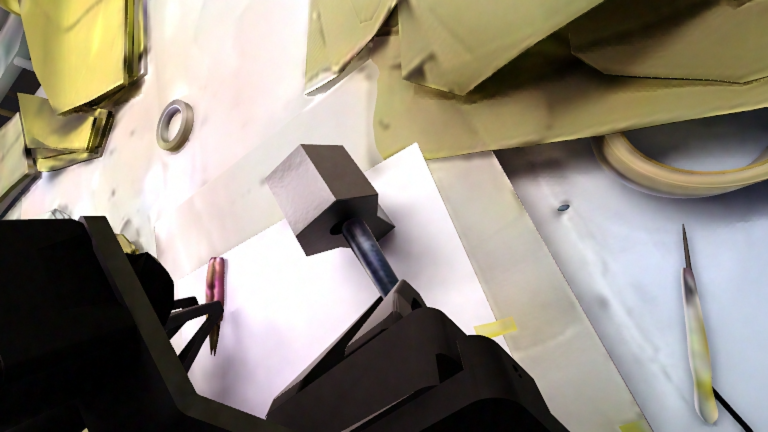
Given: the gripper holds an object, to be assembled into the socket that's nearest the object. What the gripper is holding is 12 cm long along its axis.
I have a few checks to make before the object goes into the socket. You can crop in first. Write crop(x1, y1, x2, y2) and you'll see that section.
crop(310, 200, 420, 310)
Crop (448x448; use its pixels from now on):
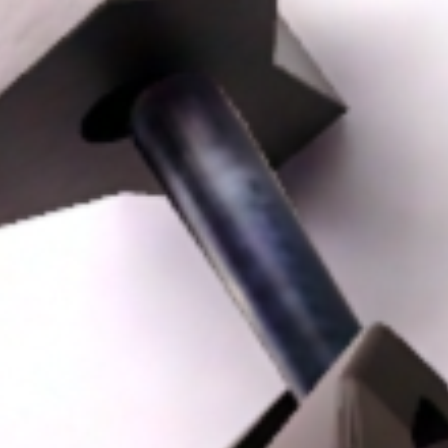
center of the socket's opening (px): [129, 109]
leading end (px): [166, 97]
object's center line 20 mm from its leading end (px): [231, 201]
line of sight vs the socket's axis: 64°
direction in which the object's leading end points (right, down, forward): [-0.52, -0.76, 0.38]
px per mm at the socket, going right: 6.6
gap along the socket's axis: 1 mm
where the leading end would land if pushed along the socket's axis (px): [162, 90]
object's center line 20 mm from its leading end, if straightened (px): [233, 200]
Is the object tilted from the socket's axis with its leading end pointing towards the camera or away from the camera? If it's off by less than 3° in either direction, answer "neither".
neither
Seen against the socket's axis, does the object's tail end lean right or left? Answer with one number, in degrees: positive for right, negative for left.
-1
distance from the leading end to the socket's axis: 6 mm
